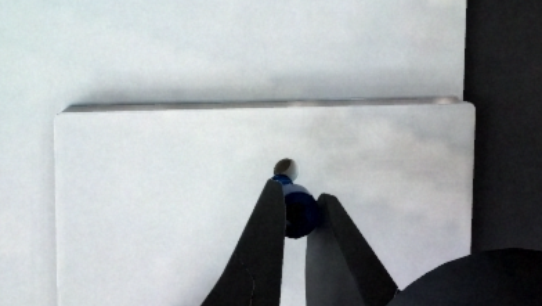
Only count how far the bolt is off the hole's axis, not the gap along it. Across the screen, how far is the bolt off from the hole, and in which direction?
5.7 mm to the left
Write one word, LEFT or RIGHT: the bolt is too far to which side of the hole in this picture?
LEFT
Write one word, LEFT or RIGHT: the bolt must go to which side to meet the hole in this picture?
RIGHT
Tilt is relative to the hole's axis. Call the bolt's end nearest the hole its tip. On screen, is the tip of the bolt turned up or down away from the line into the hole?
down
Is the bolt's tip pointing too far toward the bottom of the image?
Yes
